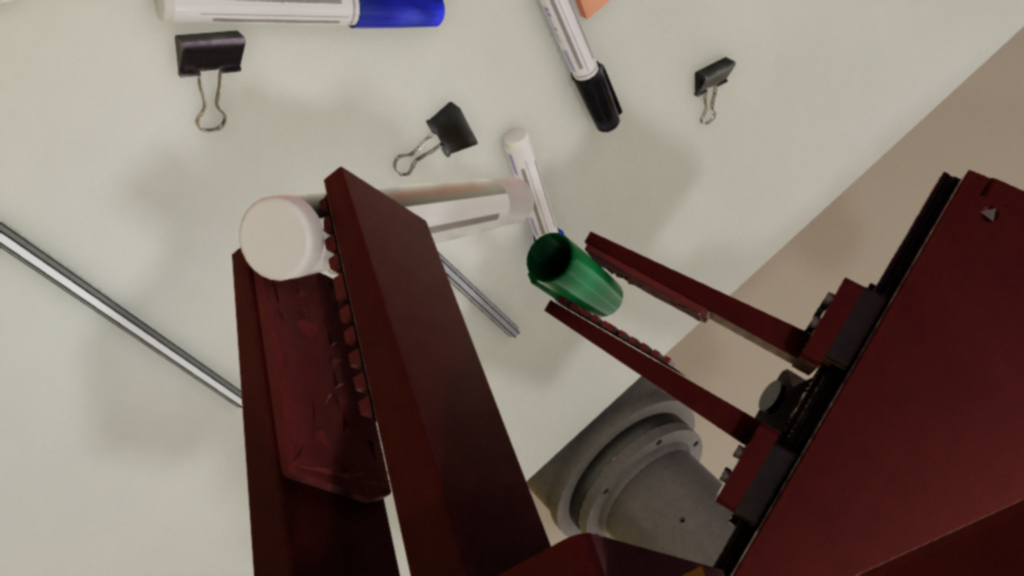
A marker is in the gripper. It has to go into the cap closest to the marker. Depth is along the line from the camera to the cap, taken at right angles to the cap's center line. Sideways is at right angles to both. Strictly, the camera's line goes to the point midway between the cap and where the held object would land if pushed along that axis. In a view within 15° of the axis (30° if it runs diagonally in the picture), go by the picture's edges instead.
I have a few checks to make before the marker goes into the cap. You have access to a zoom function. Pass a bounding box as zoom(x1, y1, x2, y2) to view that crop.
zoom(400, 50, 650, 300)
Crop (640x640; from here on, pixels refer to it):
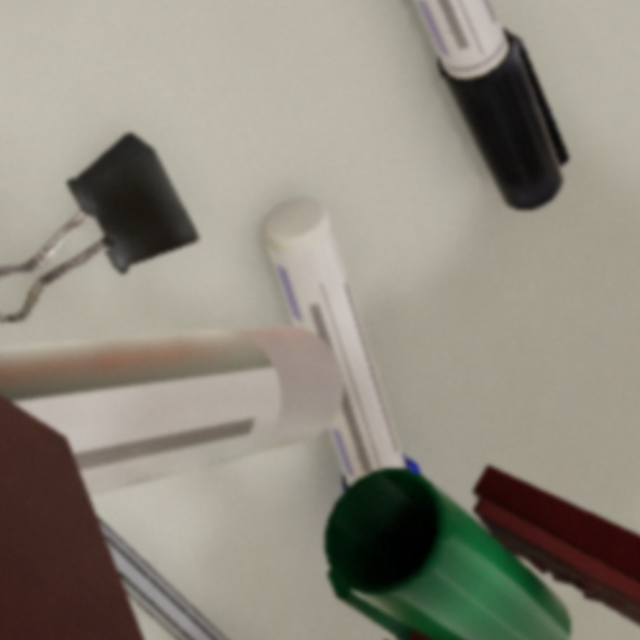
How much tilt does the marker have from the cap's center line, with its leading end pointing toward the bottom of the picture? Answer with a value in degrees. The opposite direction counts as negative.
-14
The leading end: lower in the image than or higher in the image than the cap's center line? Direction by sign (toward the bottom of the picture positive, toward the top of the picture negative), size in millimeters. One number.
-6.7
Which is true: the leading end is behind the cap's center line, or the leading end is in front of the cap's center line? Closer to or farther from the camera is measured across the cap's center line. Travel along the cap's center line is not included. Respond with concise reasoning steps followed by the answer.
Leading end at (289, 384), cap at (383, 530)
Gap along the axis ≈ 18.7 mm
Pushed straight in, it lands at (362, 443)
Its miss has a component of 69.6 px away from the viewer
Scale that way ≈ 6.95 px/mm
Offset = 69.6 / 6.95 = 10.0 mm
Answer: Behind
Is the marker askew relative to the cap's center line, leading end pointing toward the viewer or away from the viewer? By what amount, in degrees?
Away, 24 deg
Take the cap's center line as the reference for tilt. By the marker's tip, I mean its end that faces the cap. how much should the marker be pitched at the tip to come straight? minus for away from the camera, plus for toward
+24°
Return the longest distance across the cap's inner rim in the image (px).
122 px
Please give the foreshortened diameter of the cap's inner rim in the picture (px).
101 px
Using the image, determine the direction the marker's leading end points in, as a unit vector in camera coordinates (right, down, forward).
[0.31, -0.15, 0.94]
